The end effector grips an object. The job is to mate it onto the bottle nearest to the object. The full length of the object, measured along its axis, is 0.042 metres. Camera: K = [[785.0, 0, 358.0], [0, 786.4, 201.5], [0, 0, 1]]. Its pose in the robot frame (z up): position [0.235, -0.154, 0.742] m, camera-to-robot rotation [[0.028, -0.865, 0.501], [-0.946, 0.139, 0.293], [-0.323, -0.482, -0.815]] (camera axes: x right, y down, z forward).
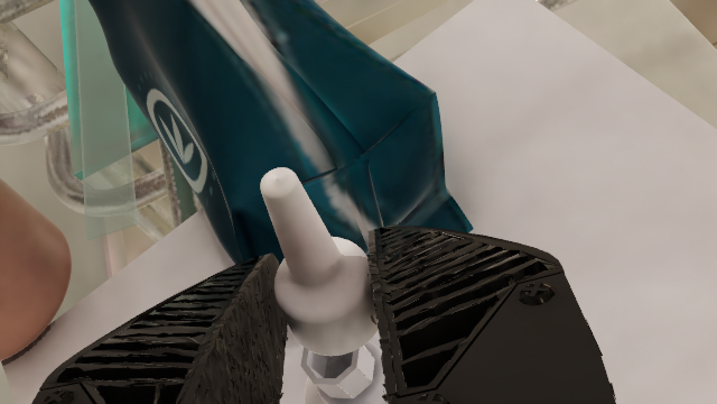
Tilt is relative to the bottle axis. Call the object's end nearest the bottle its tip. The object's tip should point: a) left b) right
b
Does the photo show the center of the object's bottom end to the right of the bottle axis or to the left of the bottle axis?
Right
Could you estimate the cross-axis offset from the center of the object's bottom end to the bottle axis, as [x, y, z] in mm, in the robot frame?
[0.9, 11.1, 0.0]
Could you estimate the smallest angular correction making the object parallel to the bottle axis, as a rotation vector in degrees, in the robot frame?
[-6, -8, 0]
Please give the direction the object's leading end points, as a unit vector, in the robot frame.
[-0.14, 0.11, -0.98]
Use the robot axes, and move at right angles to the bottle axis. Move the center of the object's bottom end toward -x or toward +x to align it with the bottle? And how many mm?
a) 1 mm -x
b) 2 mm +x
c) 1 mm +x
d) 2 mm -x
c
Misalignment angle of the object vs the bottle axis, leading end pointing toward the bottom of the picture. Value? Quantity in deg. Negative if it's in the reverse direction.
8
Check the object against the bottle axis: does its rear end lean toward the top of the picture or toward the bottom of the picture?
Up
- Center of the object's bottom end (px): (338, 314)
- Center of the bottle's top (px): (330, 354)
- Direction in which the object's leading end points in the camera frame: [0.21, 0.61, 0.76]
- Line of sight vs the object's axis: 33 degrees
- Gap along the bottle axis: 25 mm
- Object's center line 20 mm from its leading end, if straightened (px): (299, 272)
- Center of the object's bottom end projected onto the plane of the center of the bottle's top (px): (376, 354)
